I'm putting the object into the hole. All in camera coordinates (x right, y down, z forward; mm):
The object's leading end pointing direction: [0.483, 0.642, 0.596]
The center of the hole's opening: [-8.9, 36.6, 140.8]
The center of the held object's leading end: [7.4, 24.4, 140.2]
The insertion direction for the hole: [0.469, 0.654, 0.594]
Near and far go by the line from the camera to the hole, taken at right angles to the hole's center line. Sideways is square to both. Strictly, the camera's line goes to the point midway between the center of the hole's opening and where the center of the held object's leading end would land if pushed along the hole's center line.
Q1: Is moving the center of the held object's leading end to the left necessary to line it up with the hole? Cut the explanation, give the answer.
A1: Yes
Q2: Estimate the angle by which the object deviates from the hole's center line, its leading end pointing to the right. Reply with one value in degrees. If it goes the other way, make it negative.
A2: 1
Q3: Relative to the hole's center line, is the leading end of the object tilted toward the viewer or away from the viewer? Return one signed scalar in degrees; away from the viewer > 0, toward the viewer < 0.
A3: 0
